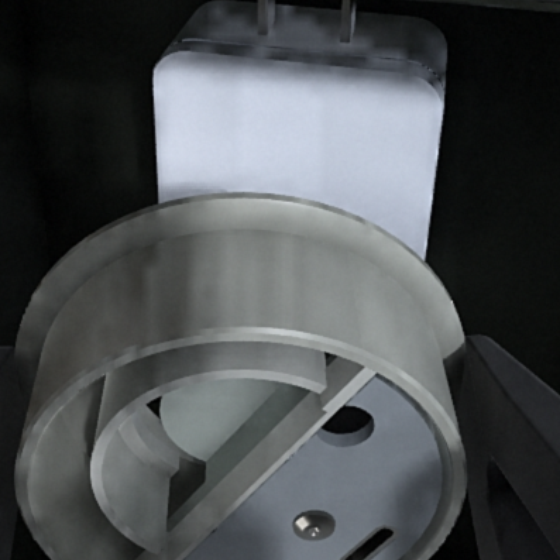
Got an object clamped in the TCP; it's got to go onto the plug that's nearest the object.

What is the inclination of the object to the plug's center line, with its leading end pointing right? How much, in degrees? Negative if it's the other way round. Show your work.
Leading end at (241, 369)
10 mm back along its center line: (241, 432)
If it were straight, that would be at (222, 429)
The difference has a component of 19.4 px right
At about 8.39 px/mm, that's 19.4 / 8.39 = 2.3 mm
Its tail end leans asin(2.3 / 10) = 13° that way, so its leading end points left
Answer: -13
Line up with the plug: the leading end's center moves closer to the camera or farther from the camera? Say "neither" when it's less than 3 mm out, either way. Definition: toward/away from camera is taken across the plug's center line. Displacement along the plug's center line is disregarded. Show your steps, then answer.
Leading end at (241, 369), plug at (288, 214)
Gap along the axis ≈ 32.7 mm
Pushed straight on, it lands at (287, 225)
Its miss has a component of 11.0 px farther from the camera
Scale that way ≈ 5.02 px/mm
Offset = 11.0 / 5.02 = 2.2 mm
Answer: neither
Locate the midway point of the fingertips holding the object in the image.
(241, 377)
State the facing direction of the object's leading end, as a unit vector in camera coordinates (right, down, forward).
[-0.01, -0.48, 0.88]
